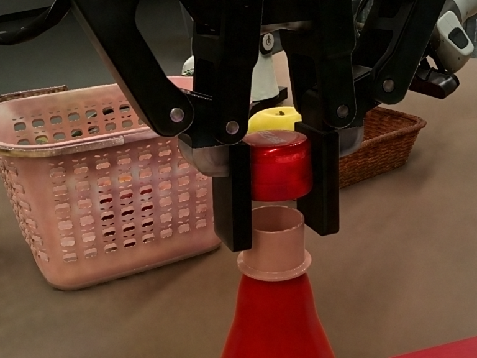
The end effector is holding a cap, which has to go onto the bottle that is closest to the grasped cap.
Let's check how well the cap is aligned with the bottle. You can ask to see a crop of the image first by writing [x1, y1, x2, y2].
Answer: [200, 110, 370, 280]
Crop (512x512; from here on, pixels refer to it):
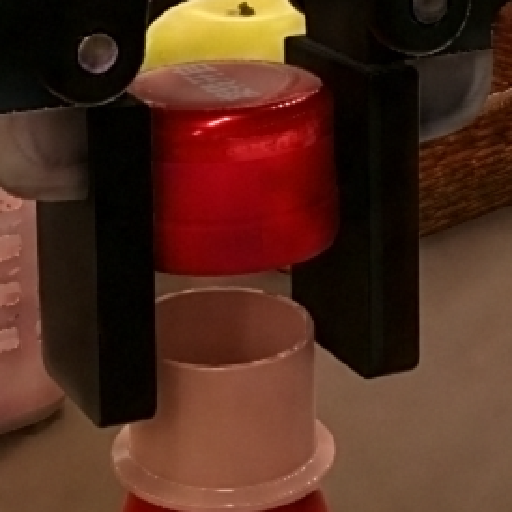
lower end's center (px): (222, 236)
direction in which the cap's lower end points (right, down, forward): [0.07, 0.95, 0.31]
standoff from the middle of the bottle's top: 13 mm
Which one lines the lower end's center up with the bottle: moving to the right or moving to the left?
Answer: left
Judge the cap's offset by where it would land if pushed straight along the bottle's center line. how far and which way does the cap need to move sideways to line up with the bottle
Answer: 1 mm left
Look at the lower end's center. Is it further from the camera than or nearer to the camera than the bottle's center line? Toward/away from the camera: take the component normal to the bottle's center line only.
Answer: nearer
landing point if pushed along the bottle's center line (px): (224, 332)
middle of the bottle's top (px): (219, 324)
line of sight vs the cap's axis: 71°
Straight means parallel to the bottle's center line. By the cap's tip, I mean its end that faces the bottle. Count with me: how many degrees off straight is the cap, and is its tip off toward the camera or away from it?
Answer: 4 degrees, toward the camera.
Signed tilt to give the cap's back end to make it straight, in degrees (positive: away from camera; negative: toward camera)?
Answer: -4°
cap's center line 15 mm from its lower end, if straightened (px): (219, 119)
